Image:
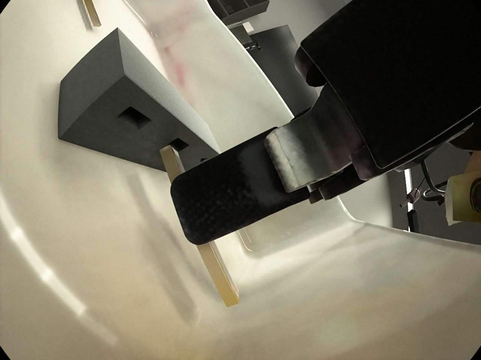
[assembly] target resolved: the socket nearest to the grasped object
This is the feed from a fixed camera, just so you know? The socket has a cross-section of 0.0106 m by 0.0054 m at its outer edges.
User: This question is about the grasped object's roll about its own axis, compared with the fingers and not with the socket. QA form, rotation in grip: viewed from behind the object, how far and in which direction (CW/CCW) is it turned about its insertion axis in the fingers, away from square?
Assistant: 12° CW
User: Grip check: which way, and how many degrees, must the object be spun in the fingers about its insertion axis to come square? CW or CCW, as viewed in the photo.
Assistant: CCW 12°
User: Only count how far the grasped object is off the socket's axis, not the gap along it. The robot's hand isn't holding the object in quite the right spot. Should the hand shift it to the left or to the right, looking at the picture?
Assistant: It should shift it to the right.
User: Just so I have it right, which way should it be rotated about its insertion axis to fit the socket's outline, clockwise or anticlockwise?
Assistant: Anticlockwise
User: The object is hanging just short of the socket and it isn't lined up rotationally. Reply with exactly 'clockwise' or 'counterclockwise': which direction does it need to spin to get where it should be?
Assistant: counterclockwise
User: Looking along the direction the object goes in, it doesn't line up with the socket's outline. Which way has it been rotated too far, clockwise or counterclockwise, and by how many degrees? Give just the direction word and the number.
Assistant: clockwise 11
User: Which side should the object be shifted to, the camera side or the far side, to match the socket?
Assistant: The far side, 4.9 mm.
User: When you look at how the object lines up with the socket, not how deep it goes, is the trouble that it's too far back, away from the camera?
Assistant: No
